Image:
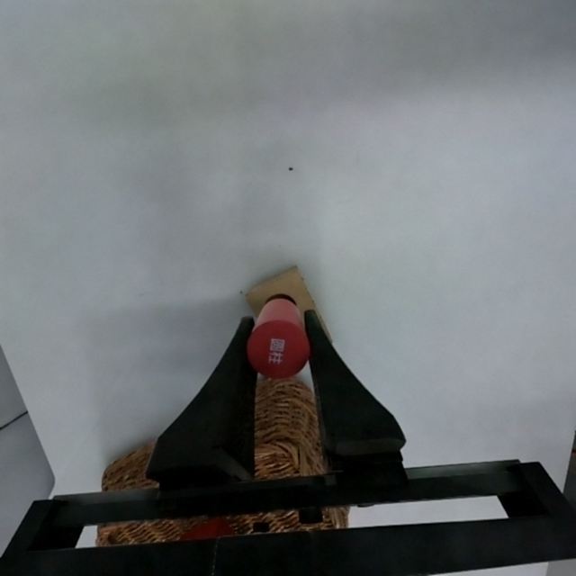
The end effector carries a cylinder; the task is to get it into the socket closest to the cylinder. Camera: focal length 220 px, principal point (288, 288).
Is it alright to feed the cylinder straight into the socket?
No. Swing the cylinder's back end 5° further from the camera, pivoting on its leading end. Move the cylinder 0.9 mm to the left and 5.6 mm further from the camera. Then push it straight in.
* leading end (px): (280, 317)
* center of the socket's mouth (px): (280, 309)
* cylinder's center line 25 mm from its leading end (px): (278, 328)
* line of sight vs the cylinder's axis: 15°
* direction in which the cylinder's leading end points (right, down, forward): [0.00, -0.12, 0.99]
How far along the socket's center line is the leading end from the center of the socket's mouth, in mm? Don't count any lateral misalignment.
Can't tell exactly at this size: about 33 to 53 mm. A closer look would help.
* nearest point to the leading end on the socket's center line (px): (278, 324)
